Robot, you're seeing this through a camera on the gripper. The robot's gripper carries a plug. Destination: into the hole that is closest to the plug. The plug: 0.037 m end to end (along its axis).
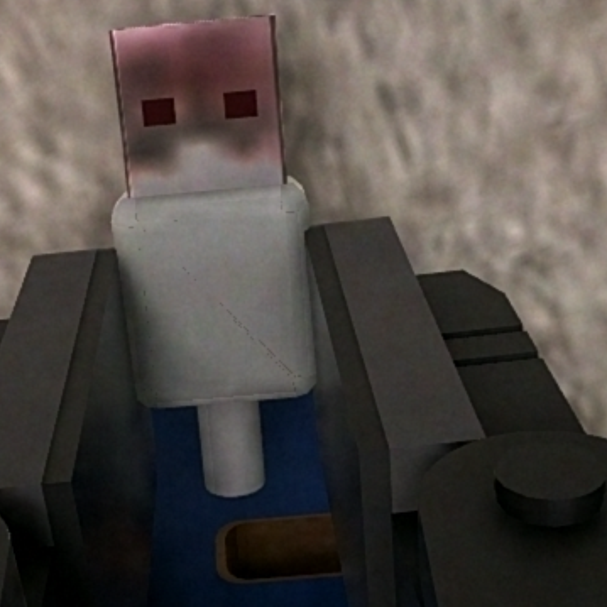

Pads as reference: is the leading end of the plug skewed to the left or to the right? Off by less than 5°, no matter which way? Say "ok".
ok
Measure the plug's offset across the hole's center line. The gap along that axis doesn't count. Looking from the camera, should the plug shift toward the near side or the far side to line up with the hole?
Near side
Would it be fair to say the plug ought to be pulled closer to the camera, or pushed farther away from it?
pulled
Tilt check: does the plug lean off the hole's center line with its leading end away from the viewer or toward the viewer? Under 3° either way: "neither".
toward
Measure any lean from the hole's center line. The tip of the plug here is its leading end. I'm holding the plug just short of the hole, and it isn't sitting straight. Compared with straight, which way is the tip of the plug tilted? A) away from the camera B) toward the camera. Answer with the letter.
B
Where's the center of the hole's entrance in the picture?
(318,544)
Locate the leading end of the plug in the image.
(235,486)
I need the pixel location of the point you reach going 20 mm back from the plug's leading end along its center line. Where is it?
(213,248)
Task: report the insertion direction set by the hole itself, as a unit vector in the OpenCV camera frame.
[0.09, 0.84, 0.53]
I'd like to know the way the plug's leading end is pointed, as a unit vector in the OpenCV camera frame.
[0.09, 0.94, 0.33]
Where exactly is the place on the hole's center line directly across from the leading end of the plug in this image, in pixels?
(315,491)
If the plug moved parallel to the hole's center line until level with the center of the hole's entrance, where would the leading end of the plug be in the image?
(240,538)
